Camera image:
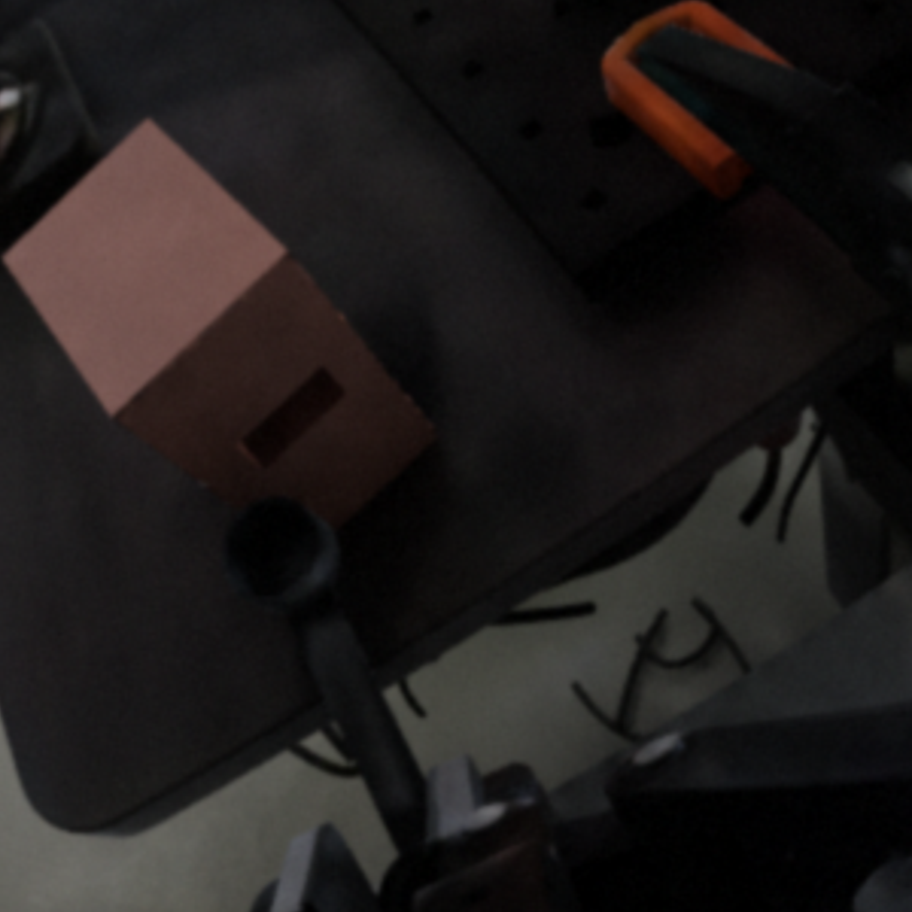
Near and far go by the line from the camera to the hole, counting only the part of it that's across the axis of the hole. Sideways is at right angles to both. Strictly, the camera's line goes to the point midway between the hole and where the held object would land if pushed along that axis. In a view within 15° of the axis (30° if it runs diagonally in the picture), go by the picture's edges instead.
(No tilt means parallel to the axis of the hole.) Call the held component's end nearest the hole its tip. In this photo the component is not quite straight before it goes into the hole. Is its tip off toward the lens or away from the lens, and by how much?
Toward the lens, 4°
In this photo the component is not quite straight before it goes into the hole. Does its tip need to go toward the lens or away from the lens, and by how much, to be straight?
Away from the lens, 4°
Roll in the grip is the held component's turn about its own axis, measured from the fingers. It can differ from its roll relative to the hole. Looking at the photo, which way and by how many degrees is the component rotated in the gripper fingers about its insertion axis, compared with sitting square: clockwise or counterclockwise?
counterclockwise, 9°
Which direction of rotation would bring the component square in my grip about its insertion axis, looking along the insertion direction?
Clockwise
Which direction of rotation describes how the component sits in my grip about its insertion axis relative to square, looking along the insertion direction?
Counterclockwise
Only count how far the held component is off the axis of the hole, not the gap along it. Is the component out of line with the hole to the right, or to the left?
left
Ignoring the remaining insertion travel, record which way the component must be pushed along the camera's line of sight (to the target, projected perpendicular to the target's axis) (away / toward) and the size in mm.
Toward, 4.1 mm
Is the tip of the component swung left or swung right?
It's swung right.
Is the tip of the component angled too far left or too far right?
Too far right
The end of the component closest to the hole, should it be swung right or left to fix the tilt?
It should be swung left.
